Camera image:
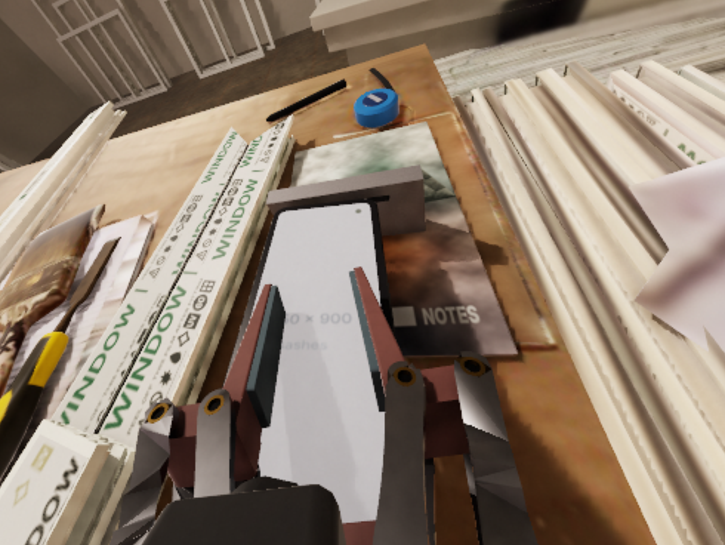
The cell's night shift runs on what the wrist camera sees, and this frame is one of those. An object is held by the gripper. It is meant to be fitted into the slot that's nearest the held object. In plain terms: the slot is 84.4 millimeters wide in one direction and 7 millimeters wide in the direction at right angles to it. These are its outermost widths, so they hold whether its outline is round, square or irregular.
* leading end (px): [324, 205]
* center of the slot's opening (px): [338, 205]
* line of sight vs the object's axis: 40 deg
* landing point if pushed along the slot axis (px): [324, 199]
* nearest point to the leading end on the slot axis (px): [338, 210]
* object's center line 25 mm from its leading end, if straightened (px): [322, 230]
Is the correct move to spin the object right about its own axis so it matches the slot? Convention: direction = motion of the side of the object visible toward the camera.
no
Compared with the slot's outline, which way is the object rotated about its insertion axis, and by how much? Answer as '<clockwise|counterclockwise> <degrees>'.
clockwise 5
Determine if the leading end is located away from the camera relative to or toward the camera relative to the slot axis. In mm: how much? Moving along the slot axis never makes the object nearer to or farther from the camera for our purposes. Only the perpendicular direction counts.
toward, 6.1 mm
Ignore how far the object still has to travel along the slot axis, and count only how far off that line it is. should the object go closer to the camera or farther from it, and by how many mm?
farther from the camera, 6.1 mm
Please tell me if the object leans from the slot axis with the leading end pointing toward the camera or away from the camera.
away
